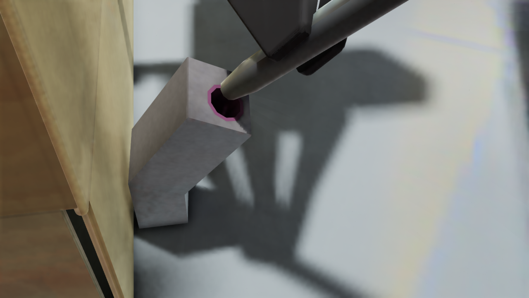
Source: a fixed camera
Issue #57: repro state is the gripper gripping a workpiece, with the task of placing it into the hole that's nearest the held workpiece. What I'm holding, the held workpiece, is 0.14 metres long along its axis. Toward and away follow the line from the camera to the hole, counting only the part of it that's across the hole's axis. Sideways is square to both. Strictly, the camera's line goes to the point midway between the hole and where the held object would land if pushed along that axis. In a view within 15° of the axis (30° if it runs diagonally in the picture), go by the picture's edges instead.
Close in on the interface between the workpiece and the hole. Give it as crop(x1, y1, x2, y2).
crop(180, 40, 290, 150)
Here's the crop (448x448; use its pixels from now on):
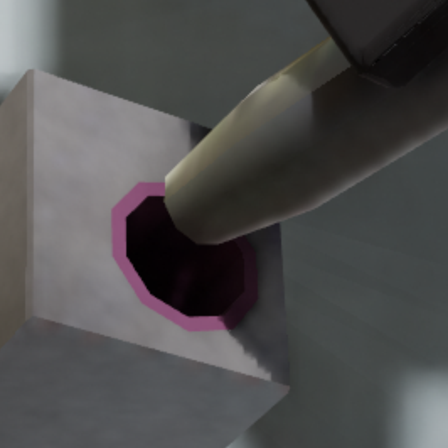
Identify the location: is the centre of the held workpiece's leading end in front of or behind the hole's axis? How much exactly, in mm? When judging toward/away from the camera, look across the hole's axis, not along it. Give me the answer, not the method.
Behind, 2.2 mm
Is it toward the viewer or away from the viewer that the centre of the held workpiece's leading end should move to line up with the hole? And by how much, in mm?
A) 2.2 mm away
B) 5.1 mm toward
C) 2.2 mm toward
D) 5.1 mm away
C
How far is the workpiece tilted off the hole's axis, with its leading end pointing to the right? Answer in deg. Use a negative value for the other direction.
-9
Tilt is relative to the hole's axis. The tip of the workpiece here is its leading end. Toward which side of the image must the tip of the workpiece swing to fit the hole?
Right
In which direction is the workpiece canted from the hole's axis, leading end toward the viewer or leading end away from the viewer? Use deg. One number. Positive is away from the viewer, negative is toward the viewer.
5
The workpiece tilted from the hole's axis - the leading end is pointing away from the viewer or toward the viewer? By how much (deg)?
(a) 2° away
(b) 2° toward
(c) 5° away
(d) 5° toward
c
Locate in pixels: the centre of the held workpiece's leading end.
(199, 203)
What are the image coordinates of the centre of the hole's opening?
(185, 255)
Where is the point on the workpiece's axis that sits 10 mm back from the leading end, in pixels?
(279, 151)
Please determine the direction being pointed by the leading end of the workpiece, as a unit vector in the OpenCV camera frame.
[-0.61, 0.28, 0.74]
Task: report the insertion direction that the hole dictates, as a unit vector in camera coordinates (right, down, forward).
[-0.54, 0.44, 0.71]
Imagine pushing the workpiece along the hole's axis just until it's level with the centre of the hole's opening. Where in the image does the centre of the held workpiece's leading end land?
(181, 222)
